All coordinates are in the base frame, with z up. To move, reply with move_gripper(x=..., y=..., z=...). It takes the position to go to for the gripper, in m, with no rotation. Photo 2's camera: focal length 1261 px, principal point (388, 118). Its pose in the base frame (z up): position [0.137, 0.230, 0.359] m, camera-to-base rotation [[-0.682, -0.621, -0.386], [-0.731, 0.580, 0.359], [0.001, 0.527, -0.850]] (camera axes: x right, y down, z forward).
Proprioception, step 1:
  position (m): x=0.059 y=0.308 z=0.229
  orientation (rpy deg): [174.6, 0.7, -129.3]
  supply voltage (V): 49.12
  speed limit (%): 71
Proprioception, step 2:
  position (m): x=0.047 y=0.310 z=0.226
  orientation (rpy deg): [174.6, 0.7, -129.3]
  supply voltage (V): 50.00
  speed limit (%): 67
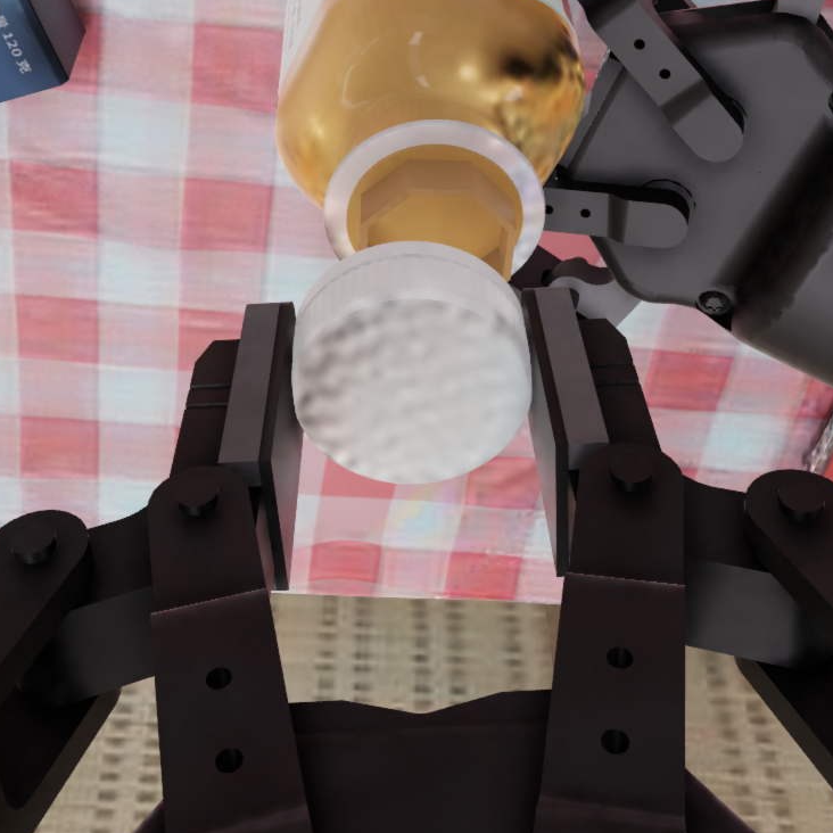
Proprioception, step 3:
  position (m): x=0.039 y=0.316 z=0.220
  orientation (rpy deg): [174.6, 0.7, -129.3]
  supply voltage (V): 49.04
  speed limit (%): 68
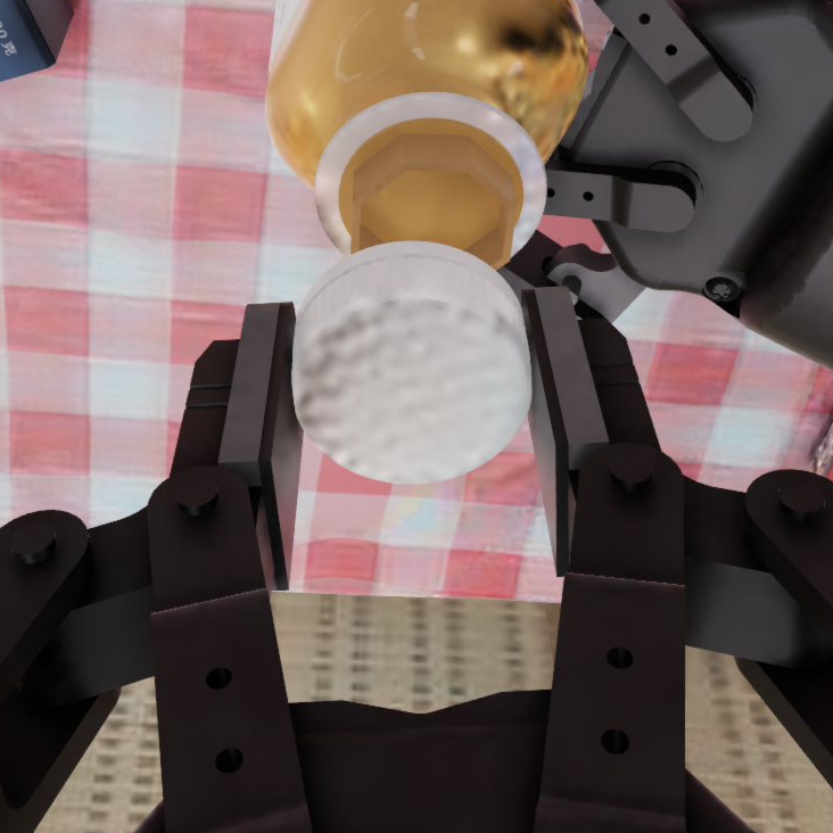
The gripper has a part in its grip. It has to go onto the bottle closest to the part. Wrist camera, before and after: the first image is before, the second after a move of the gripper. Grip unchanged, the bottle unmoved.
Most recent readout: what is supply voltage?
49.04 V

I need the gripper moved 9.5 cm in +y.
move_gripper(x=0.039, y=0.411, z=0.220)

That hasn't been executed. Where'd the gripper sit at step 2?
x=0.047 y=0.310 z=0.226

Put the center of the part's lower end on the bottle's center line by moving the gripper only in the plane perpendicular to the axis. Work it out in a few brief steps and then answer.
Now at x=0.039 y=0.316 z=0.220
Move by x=-0.004 y=-0.002 z=0.000
x: 0.039 - 0.004 = 0.035
y: 0.316 - 0.002 = 0.314
z: 0.220 + 0.000 = 0.220
Answer: move_gripper(x=0.035, y=0.314, z=0.220)
